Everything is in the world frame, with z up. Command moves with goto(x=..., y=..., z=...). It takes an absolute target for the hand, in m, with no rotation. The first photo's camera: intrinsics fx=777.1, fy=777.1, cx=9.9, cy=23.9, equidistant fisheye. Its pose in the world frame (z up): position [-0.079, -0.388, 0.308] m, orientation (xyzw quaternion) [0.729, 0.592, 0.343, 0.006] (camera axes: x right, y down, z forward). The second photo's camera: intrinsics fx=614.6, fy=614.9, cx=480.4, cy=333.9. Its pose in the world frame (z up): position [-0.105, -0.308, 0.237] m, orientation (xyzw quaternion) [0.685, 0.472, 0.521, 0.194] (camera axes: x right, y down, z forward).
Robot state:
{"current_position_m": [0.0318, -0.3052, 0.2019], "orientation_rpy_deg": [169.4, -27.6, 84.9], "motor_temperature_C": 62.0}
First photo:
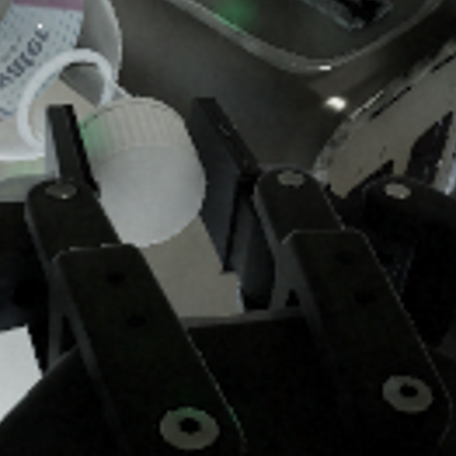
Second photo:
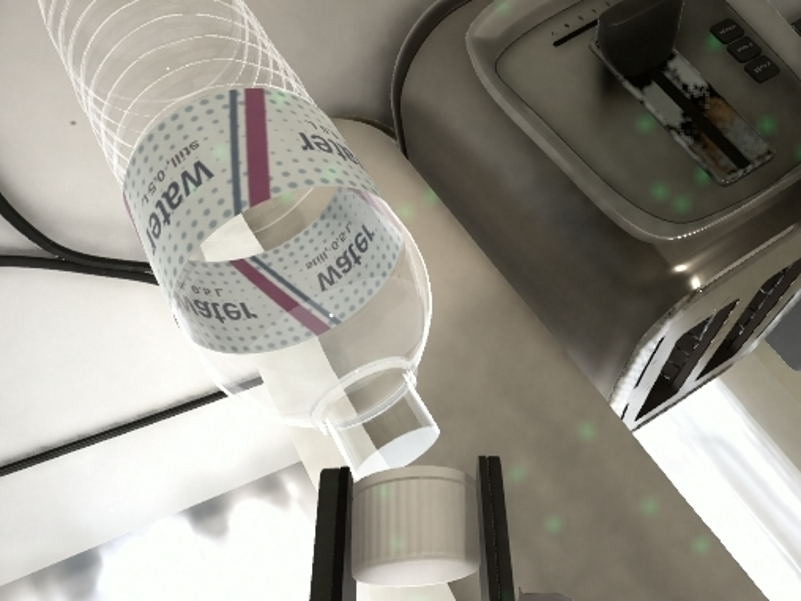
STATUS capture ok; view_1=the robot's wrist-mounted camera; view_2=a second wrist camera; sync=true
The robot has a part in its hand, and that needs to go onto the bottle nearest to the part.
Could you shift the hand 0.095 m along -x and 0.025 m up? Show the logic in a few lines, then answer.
Now at [0.0318, -0.3052, 0.2019]
Move by [-0.0950, 0.0000, 0.0250]
x: 0.0318 - 0.0950 = -0.0632
y: -0.3052 + 0.0000 = -0.3052
z: 0.2019 + 0.0250 = 0.2269
Final answer: goto(x=-0.0632, y=-0.3052, z=0.2269)

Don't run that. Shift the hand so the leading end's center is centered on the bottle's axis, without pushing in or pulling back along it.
goto(x=0.0347, y=-0.3044, z=0.2019)
